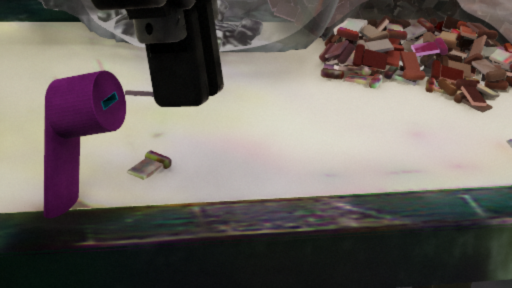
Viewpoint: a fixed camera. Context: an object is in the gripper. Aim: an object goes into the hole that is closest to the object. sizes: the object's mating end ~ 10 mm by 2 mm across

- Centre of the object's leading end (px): [131, 93]
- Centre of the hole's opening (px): [109, 100]
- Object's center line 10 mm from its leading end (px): [152, 94]
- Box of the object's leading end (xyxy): [124, 90, 137, 96]
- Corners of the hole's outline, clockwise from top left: [102, 101], [114, 92], [117, 99], [104, 109]
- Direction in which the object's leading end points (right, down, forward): [-0.92, -0.07, 0.38]
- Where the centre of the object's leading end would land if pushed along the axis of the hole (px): [115, 96]
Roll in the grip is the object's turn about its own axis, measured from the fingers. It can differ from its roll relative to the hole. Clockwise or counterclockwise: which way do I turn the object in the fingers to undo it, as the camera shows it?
counterclockwise
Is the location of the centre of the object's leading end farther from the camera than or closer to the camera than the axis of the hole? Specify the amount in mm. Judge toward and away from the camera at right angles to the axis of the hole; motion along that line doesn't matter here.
Farther, 4.7 mm
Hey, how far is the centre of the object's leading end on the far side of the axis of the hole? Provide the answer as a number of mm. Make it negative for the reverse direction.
4.7
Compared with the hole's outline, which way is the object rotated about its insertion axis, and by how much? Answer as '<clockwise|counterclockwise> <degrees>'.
clockwise 24
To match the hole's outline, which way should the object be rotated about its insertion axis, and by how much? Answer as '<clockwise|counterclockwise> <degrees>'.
counterclockwise 24
